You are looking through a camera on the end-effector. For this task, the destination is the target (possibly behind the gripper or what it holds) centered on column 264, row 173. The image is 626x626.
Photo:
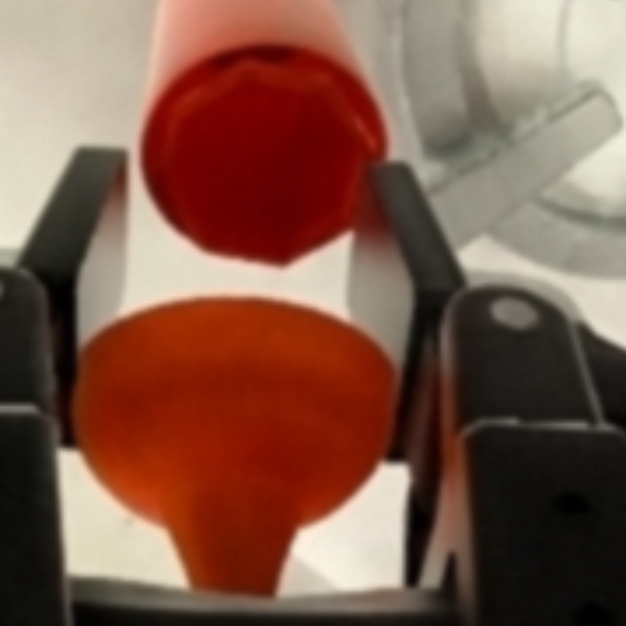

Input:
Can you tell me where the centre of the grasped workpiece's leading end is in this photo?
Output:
(233, 402)

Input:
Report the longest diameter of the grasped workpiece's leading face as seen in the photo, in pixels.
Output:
332

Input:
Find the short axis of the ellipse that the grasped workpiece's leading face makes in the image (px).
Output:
194

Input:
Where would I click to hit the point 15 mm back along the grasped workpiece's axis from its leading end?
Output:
(227, 522)

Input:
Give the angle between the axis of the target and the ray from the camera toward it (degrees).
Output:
26

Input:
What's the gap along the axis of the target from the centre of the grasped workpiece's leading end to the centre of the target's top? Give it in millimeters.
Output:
33 mm

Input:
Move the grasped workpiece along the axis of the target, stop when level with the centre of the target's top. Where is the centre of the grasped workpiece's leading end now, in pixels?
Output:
(243, 247)

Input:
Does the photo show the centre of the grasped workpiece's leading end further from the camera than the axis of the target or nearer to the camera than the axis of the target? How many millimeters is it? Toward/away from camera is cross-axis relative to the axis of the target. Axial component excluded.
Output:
12 mm further

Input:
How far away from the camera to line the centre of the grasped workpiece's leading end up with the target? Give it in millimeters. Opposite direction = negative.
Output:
-12

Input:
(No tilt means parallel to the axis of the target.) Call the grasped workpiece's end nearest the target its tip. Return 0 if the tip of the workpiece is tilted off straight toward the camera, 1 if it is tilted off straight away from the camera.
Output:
0
